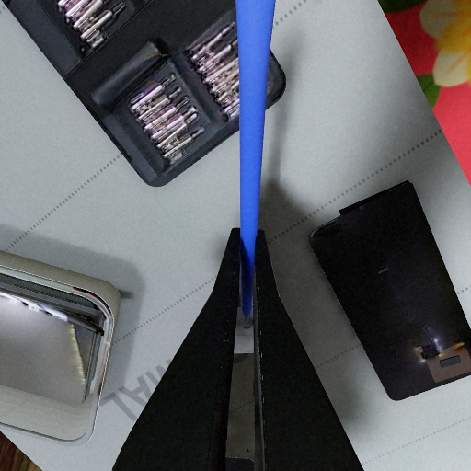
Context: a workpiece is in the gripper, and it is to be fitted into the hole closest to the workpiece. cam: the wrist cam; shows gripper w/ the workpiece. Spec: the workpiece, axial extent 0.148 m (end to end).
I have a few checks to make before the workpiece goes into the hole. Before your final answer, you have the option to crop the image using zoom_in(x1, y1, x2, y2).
zoom_in(200, 270, 300, 370)
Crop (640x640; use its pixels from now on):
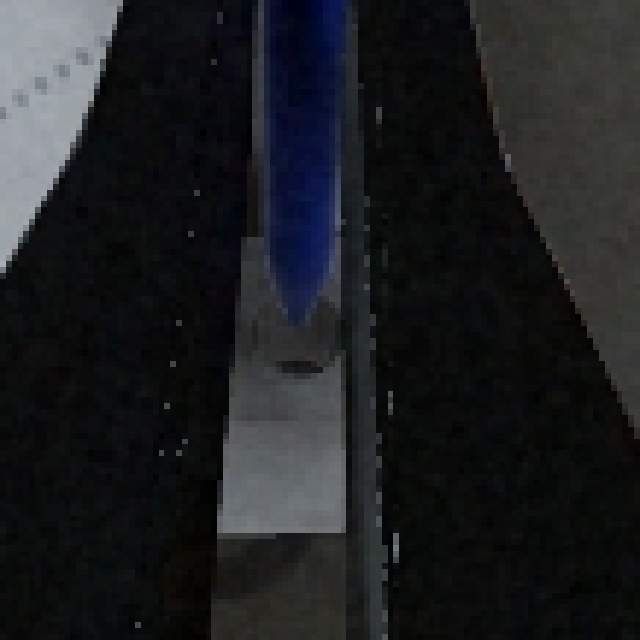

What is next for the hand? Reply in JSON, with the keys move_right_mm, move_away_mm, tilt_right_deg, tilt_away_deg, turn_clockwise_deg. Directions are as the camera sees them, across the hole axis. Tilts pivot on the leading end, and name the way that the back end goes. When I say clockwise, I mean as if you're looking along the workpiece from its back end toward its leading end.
{"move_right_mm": 0.1, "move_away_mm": -0.2, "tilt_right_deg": 0, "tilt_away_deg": 0, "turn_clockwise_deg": 0}
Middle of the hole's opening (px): (298, 332)
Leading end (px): (297, 318)
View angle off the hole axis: 23 degrees
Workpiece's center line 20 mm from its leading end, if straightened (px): (302, 215)
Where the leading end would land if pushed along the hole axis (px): (297, 330)
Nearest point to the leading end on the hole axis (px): (298, 320)
